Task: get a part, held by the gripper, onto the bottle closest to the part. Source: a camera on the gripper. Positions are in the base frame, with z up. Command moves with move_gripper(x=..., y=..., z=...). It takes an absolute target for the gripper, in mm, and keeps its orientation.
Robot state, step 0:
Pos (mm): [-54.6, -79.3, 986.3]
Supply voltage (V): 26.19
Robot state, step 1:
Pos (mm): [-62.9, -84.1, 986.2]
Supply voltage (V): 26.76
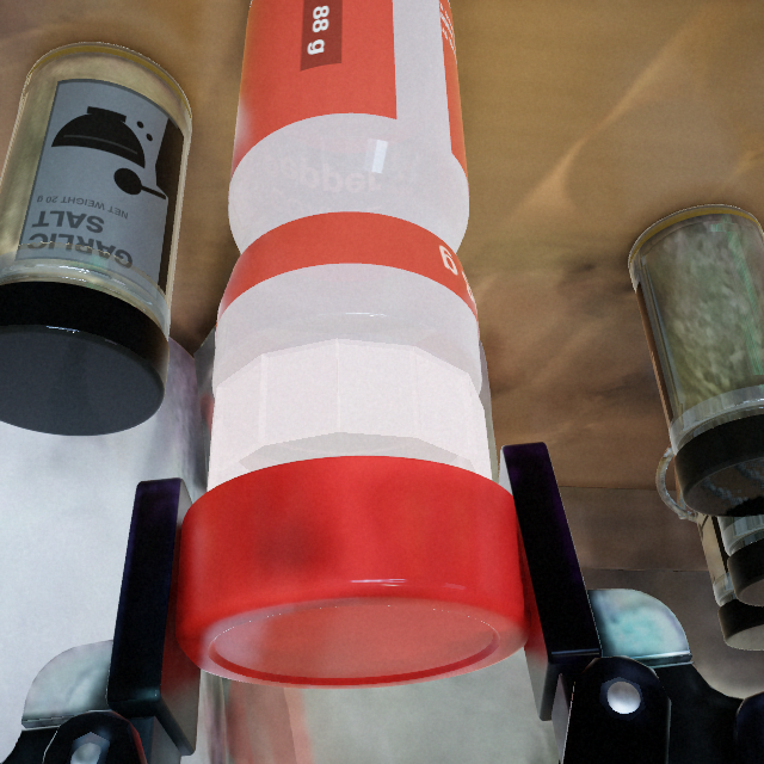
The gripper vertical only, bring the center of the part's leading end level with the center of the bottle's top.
move_gripper(x=-62.9, y=-84.1, z=979.3)

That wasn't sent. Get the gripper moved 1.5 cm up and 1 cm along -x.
move_gripper(x=-72.9, y=-84.1, z=1001.2)
